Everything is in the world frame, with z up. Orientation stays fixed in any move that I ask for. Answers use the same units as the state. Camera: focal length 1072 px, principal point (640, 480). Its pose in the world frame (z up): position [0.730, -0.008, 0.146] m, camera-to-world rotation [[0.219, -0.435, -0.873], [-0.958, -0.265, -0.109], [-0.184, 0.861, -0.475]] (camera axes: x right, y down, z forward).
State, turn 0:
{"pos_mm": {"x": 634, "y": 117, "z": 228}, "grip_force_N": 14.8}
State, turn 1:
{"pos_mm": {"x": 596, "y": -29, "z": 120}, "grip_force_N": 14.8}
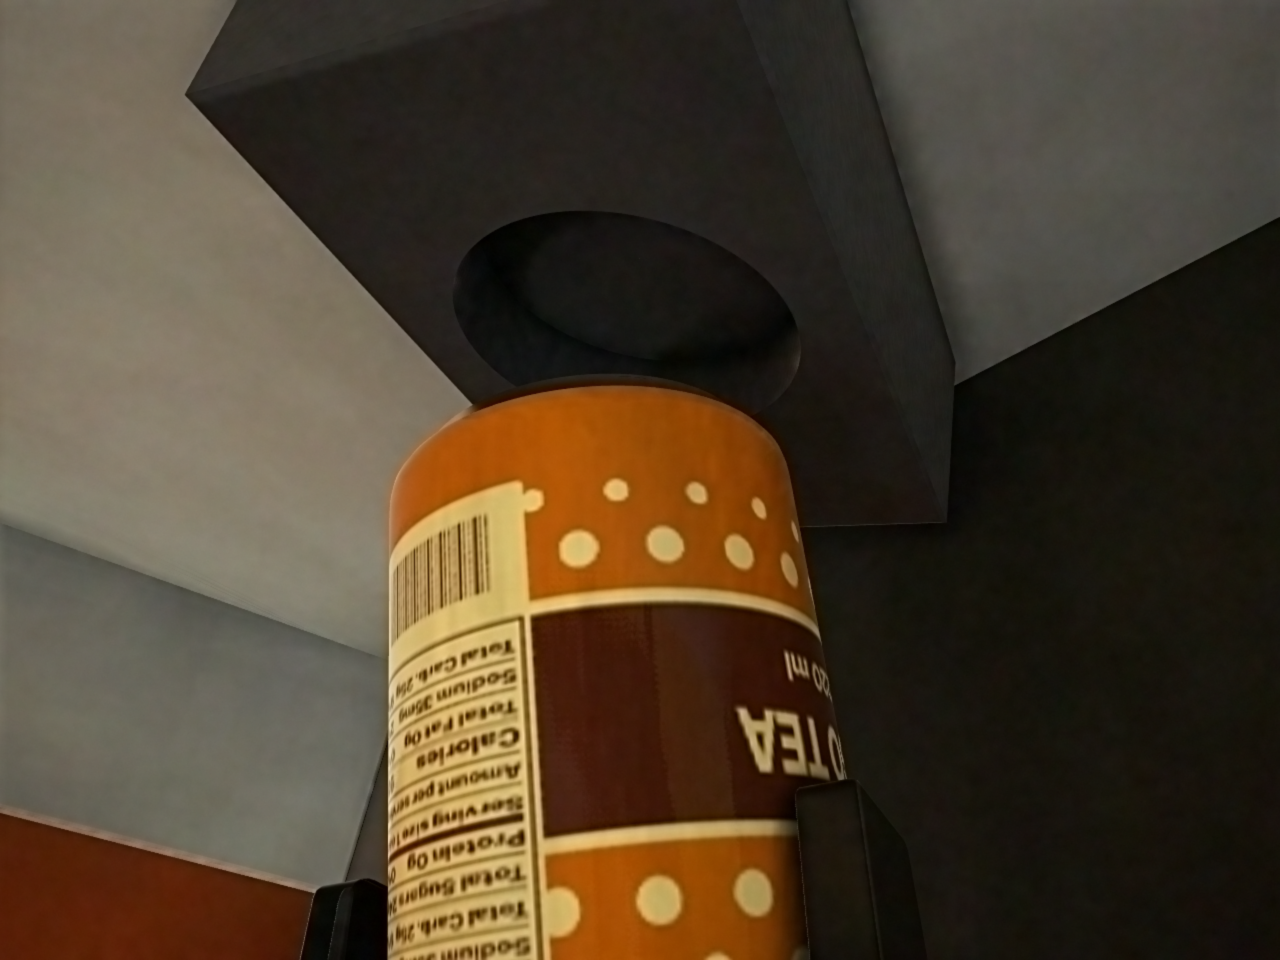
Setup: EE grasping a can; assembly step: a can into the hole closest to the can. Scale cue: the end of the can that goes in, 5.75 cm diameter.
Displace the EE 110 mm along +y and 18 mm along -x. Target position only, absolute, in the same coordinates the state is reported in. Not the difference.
{"x": 578, "y": 81, "z": 120}

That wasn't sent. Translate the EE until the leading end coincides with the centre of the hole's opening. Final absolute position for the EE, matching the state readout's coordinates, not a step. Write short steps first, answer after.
Now at {"x": 596, "y": -29, "z": 120}
Move by {"x": -8, "y": -1, "z": -29}
x: 596 - 8 = 588
y: -29 - 1 = -30
z: 120 - 29 = 91
Final answer: {"x": 588, "y": -30, "z": 91}

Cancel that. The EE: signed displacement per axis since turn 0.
{"x": -38, "y": -146, "z": -108}
